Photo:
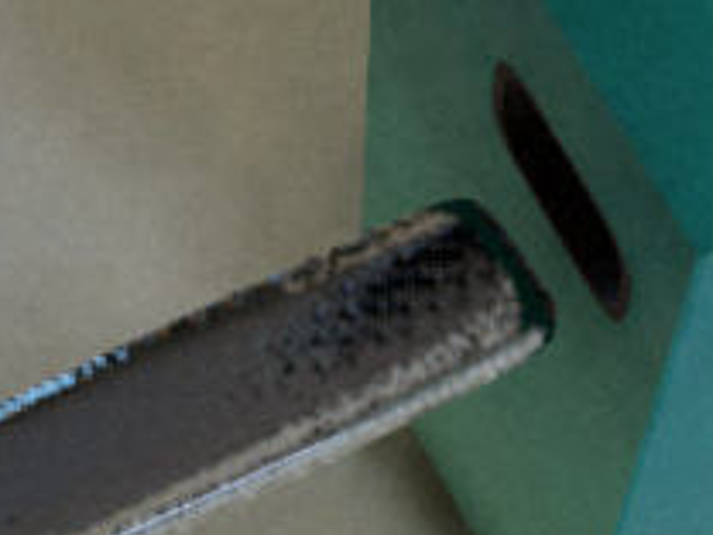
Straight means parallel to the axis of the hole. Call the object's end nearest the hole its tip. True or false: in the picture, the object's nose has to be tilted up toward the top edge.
False

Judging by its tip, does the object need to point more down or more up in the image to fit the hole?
down

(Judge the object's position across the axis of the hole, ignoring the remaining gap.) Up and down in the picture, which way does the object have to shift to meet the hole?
Up

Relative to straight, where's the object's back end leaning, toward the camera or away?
It's leaning toward the camera.

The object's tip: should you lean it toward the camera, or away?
toward
